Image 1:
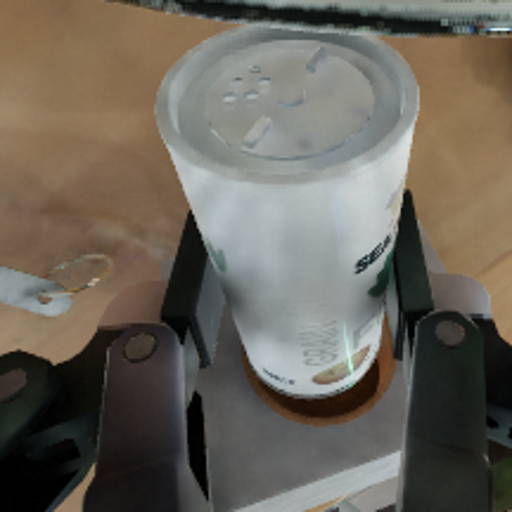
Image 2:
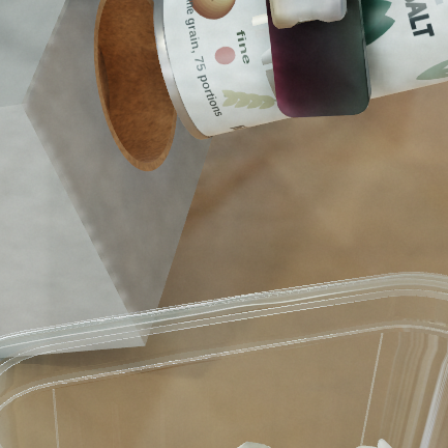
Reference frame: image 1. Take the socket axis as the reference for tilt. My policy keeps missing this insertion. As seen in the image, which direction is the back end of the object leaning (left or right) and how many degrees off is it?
Left, 7.1 degrees
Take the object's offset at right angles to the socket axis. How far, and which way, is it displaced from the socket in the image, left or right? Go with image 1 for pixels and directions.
3 mm left
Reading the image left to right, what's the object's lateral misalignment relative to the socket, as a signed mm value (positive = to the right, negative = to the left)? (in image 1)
-3 mm
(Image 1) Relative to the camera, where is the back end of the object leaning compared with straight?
Toward the camera
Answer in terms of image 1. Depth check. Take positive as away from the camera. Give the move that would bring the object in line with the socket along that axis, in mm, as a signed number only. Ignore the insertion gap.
+1
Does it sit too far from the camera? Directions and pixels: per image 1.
No.
